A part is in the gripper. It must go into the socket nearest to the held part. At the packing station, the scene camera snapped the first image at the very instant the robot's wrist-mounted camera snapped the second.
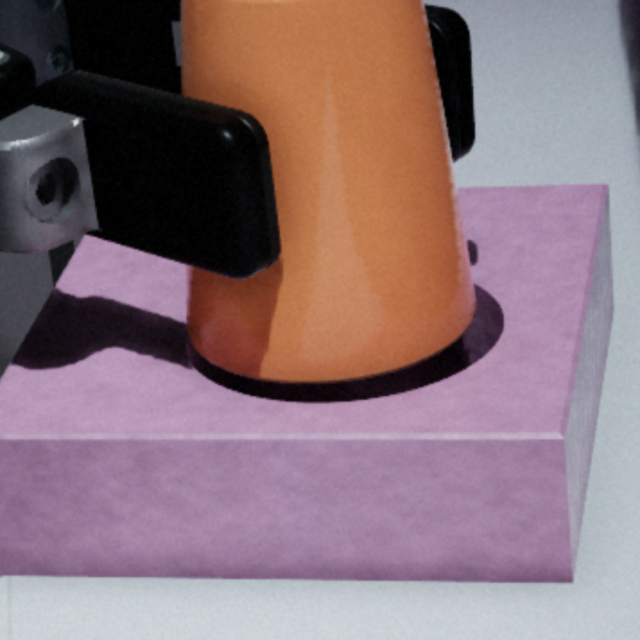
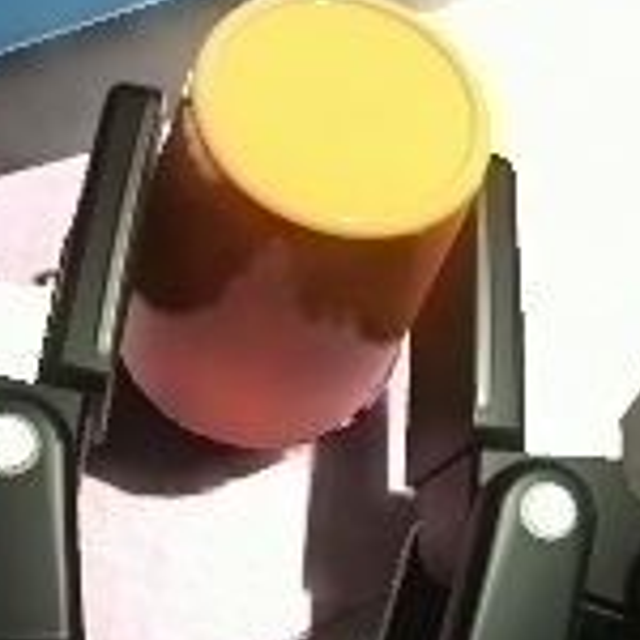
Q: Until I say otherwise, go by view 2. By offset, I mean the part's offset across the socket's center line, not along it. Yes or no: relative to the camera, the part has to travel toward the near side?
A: No
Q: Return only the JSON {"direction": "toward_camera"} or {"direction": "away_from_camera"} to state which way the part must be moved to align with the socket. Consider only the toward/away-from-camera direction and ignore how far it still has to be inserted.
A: {"direction": "away_from_camera"}
